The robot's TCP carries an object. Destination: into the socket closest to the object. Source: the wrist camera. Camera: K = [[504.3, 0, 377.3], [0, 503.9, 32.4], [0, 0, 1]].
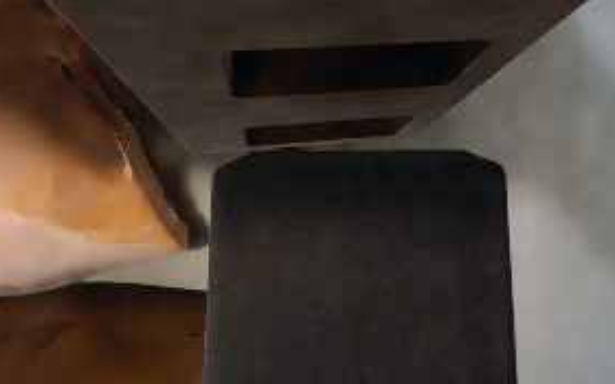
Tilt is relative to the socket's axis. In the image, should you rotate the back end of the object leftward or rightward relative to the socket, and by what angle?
Rightward, 6°
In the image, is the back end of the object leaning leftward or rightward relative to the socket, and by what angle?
Leftward, 6°
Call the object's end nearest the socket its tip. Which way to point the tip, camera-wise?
Away from the camera.
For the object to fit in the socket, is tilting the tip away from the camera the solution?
Yes
